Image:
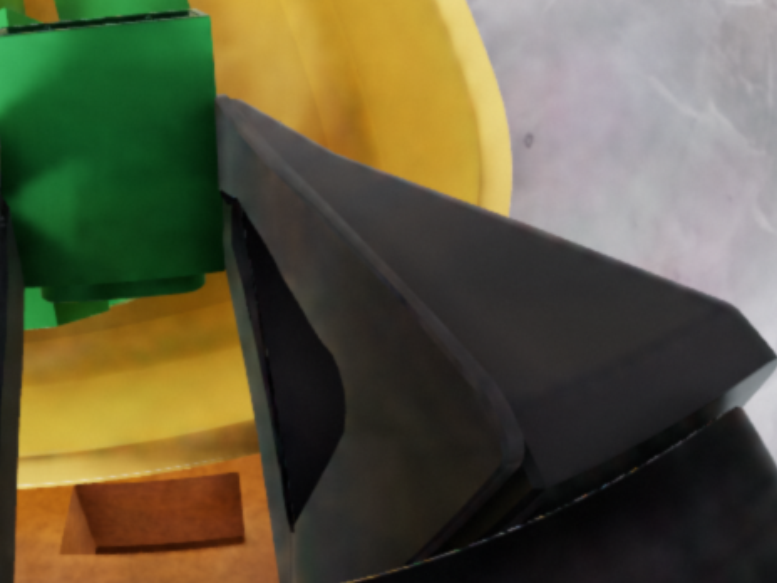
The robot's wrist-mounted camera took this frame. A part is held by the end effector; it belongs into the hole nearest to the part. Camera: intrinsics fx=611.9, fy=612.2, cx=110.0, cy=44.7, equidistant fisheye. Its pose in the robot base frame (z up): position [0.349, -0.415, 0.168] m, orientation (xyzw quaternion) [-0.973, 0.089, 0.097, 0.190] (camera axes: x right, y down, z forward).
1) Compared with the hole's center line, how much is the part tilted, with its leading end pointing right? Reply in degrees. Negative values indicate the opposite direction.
-5
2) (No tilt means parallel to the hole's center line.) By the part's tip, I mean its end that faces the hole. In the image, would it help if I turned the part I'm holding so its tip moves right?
Yes
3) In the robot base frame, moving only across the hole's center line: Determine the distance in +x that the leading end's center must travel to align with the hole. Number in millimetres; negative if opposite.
-3.7
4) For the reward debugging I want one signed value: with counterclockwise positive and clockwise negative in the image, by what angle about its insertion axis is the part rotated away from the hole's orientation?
5°
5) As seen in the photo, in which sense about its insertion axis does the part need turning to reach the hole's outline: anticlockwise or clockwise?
clockwise
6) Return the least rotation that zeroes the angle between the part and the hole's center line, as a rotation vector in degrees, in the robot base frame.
[1, -3, 4]
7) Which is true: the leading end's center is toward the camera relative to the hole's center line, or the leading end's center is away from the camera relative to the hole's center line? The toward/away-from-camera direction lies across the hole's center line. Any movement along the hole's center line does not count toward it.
away
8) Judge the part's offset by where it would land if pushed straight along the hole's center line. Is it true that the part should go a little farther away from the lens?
No
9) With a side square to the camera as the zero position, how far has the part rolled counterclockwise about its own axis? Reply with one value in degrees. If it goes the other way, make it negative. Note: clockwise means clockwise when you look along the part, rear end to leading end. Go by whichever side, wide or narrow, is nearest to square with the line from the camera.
-3
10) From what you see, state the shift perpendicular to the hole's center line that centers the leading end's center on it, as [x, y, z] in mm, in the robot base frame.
[-3.7, -1.6, 3.2]
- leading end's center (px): [122, 284]
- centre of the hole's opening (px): [152, 515]
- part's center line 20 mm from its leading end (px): [110, 170]
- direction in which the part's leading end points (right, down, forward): [0.10, 0.99, 0.12]
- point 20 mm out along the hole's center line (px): [136, 454]
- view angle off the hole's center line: 39°
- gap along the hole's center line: 57.2 mm
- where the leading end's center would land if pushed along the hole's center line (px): [171, 501]
